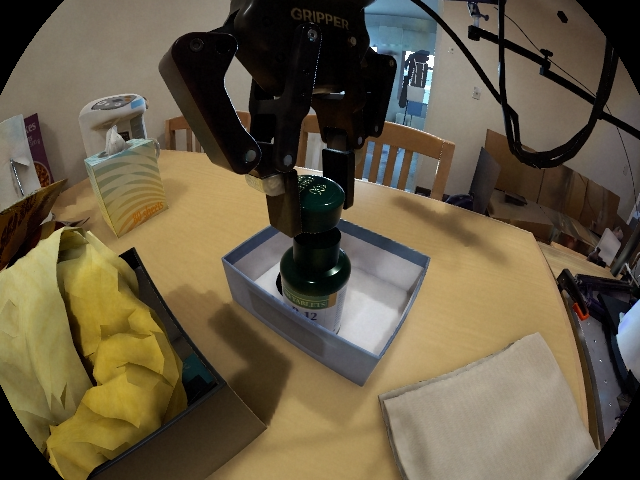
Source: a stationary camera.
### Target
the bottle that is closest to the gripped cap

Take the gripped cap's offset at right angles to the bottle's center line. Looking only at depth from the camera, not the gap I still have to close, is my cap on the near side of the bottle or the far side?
It's on the far side.
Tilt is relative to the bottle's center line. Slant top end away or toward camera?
away
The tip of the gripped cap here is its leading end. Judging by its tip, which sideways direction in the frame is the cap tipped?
Left
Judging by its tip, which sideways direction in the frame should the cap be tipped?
Right
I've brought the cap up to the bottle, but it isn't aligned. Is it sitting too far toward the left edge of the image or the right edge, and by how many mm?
The left edge, 5 mm
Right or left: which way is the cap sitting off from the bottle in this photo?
left
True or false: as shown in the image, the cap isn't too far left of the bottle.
False
